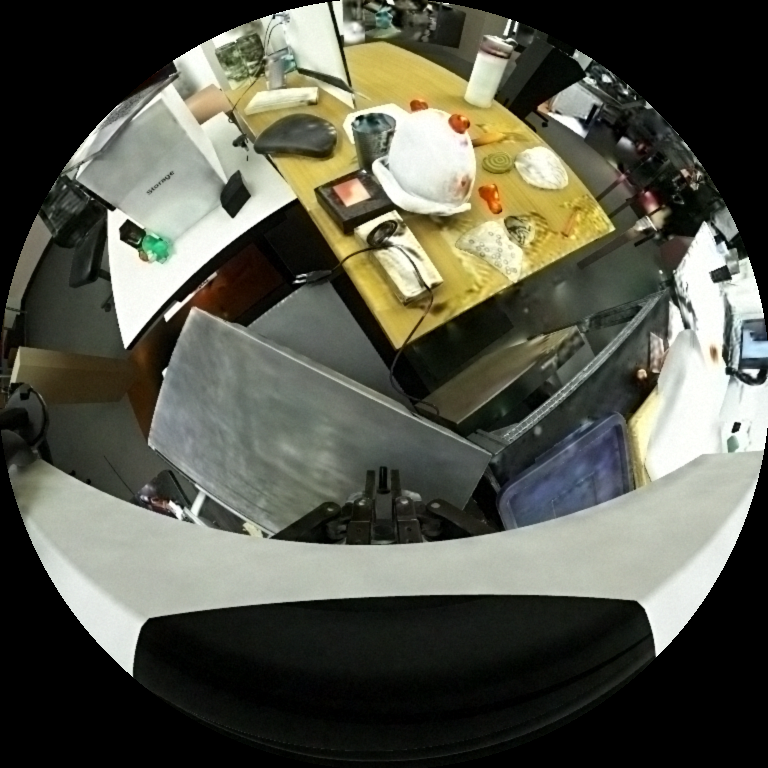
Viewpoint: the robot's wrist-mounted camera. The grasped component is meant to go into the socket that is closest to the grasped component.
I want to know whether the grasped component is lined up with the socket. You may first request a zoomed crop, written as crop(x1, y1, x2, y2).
crop(330, 430, 450, 550)
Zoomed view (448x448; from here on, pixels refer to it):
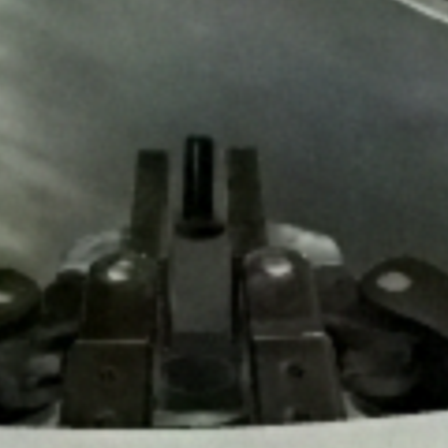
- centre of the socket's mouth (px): x=195, y=372
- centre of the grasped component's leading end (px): x=197, y=238
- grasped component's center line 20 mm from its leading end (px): x=198, y=144
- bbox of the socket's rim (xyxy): [158, 355, 232, 391]
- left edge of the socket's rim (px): x=157, y=372
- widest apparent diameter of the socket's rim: 74 px
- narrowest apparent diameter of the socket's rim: 36 px
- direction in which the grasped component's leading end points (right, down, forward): [-0.02, 0.99, -0.12]
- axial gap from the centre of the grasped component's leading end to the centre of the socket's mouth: 34 mm
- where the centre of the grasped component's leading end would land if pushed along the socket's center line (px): x=194, y=379
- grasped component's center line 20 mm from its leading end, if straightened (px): x=198, y=147
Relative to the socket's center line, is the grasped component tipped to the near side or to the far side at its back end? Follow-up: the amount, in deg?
far side, 6°
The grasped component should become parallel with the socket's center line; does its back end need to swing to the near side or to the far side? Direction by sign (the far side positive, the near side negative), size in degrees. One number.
-6
